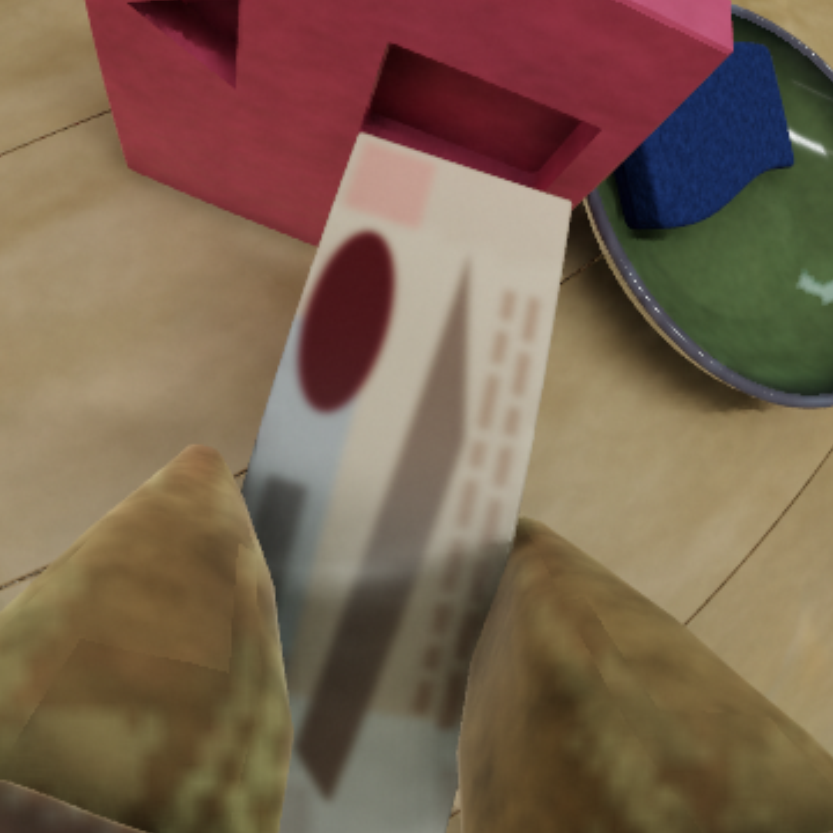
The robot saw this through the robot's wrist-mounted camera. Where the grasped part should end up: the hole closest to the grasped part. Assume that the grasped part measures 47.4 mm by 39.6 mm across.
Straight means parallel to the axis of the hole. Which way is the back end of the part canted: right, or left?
It's canted right.
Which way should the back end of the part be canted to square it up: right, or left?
It should be canted left.
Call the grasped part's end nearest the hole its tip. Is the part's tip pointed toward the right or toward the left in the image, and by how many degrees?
Toward the left, 2°
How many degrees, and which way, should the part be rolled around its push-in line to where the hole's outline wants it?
3° clockwise.
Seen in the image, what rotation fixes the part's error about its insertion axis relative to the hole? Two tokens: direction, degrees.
clockwise 3
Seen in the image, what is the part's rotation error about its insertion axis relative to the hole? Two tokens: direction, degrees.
anticlockwise 3
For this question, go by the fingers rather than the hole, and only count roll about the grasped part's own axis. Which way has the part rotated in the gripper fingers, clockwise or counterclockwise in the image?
Counterclockwise
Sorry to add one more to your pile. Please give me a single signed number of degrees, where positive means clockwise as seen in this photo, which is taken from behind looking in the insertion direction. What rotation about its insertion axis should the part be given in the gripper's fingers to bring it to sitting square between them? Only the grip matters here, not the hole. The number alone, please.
2
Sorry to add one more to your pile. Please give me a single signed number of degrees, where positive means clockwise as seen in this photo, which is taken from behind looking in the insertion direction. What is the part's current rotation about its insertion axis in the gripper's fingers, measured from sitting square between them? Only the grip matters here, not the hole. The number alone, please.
-2
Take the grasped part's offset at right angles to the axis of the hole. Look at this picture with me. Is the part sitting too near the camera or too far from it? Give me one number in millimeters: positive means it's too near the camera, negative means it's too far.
-2.0 mm
